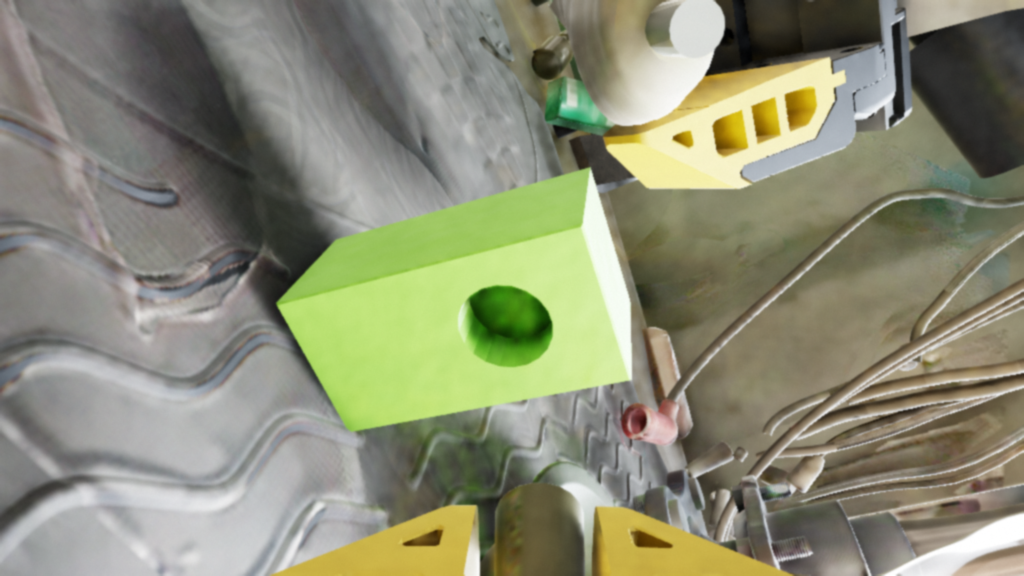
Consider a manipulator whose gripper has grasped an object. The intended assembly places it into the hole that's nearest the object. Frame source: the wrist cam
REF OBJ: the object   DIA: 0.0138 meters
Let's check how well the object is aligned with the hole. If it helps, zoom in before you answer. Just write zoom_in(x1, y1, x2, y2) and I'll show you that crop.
zoom_in(290, 136, 730, 576)
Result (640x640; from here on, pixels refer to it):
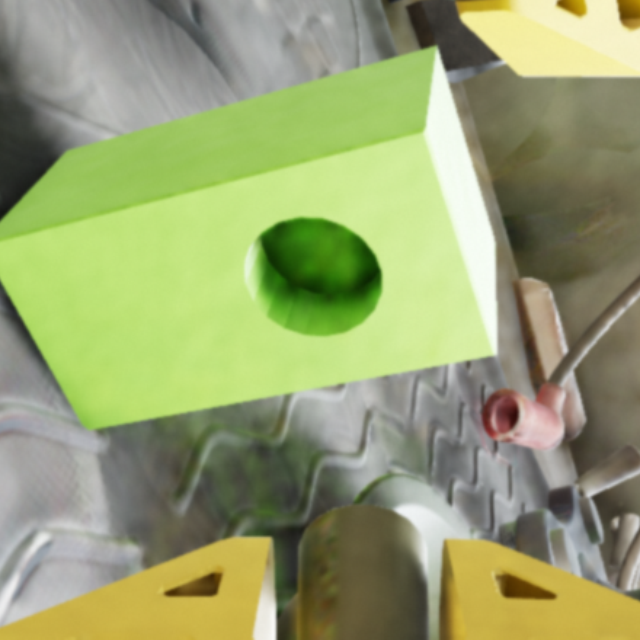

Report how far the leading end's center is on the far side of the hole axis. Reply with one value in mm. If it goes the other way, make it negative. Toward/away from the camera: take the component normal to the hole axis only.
10.3

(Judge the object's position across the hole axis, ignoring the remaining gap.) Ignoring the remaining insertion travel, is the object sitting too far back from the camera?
Yes.

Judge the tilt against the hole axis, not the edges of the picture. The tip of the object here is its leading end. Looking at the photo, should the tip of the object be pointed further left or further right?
It should be pointed further right.

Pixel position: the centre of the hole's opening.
(312, 278)

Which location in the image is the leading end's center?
(362, 550)

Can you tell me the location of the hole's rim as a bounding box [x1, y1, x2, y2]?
[244, 217, 382, 335]

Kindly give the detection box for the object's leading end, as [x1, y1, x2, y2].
[298, 501, 426, 595]

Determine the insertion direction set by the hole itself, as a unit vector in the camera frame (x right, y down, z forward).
[0.15, -0.47, 0.87]

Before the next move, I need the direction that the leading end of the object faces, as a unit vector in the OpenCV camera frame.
[0.03, -0.44, 0.89]

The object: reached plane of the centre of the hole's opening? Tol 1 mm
no

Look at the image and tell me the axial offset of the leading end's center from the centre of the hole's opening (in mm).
34.5 mm

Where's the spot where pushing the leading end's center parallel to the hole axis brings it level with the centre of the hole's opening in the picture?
(389, 358)

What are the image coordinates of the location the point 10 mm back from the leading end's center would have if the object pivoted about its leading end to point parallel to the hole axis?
(351, 629)
